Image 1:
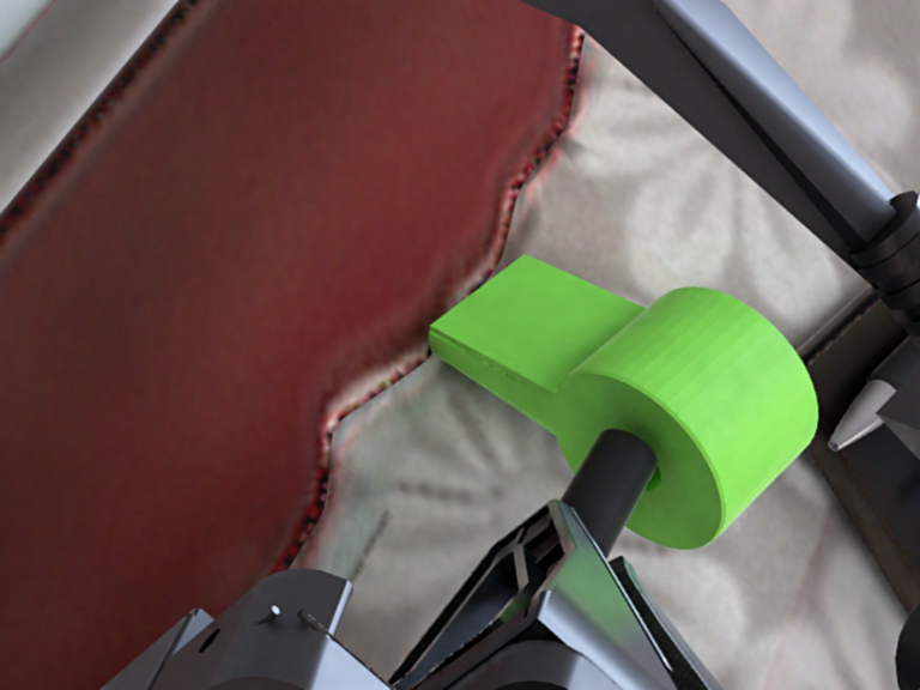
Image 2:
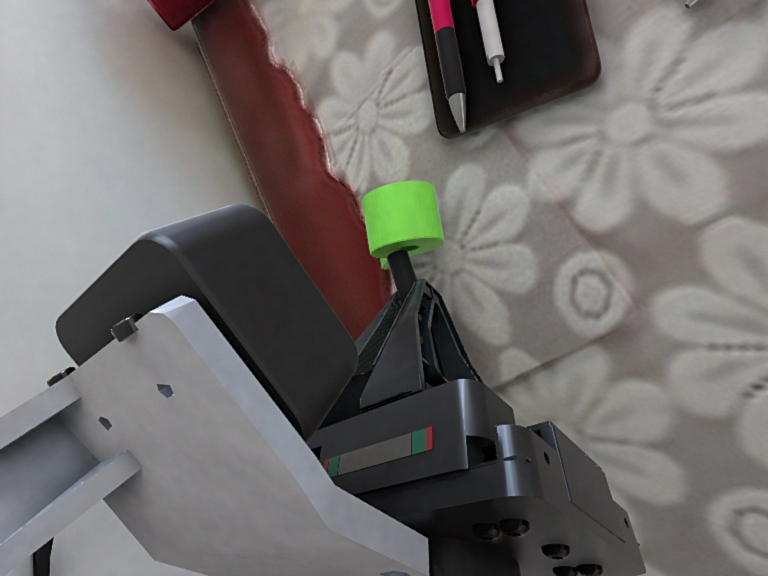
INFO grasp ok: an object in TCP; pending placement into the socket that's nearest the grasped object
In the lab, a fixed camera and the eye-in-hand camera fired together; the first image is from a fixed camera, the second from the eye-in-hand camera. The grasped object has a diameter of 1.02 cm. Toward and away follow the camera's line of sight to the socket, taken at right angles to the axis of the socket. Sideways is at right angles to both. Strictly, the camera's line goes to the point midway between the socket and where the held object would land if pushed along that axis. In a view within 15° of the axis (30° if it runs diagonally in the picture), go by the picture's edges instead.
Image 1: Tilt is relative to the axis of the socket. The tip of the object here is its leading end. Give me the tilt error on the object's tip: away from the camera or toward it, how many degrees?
Away from the camera, 3°
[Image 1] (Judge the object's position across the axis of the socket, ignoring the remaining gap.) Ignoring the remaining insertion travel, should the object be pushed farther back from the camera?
Yes.
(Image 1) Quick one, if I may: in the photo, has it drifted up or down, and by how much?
Up, 1.9 mm
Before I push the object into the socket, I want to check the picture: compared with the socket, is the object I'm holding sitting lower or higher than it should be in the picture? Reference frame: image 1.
higher
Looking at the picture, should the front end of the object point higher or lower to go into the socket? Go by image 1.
lower
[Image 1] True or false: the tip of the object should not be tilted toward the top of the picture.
True
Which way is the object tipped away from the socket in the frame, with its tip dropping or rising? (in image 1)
rising
